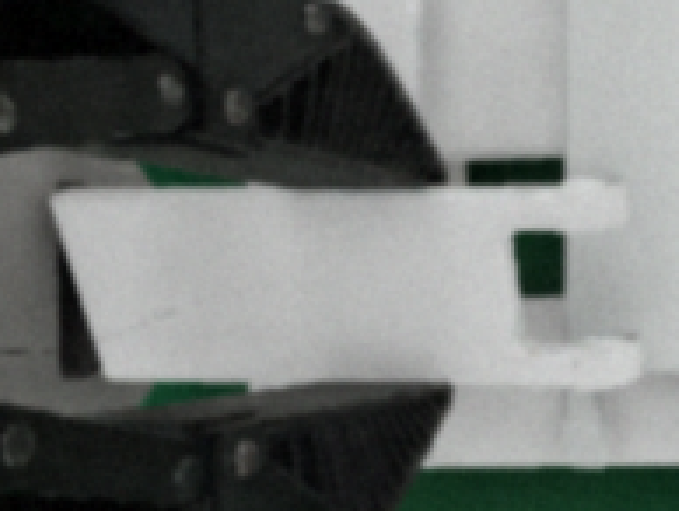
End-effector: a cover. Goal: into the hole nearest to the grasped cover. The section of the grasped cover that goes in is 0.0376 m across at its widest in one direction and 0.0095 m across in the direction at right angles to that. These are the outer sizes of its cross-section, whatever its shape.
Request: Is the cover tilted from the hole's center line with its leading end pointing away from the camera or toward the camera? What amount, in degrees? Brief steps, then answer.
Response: If it were straight, the cover would be seen about 52° from end-on
It's seen about 50° from end-on
Its tail end leans 52 - 50 = 2° toward the camera, so its leading end points away from the camera
Final answer: away, 2°
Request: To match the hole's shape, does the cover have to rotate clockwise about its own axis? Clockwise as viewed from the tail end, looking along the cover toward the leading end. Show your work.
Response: Across its leading end, its midline runs from (62, 189) to (118, 373)
Matched to the hole, that would run from (89, 187) to (93, 381)
So it's rolled about 21° counterclockwise
Final answer: yes
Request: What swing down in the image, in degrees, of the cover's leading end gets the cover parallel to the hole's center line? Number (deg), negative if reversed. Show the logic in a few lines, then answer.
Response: Leading end at (91, 284)
50 mm back along its center line: (333, 286)
If it were straight, that would be at (337, 287)
The difference has a component of 1.0 px up in the image
At about 5.3 px/mm, that's 1.0 / 5.3 = 0.2 mm
Its tail end leans asin(0.2 / 50) = 0° that way
Final answer: 0
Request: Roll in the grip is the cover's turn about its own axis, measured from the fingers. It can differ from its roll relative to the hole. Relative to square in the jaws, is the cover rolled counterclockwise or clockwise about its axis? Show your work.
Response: Across its leading end, its midline runs from (62, 189) to (118, 373)
Square in the fingers, that would run from (87, 187) to (95, 381)
So it's rolled about 19° counterclockwise
Final answer: counterclockwise
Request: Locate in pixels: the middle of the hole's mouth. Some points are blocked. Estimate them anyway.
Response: (79, 280)
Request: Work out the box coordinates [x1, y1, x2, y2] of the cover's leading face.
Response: [44, 189, 131, 379]
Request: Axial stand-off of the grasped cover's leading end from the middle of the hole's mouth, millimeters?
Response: 2.7 mm
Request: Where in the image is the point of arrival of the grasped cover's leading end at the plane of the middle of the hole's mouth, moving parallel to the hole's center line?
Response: (78, 284)
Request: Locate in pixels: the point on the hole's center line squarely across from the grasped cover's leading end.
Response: (91, 280)
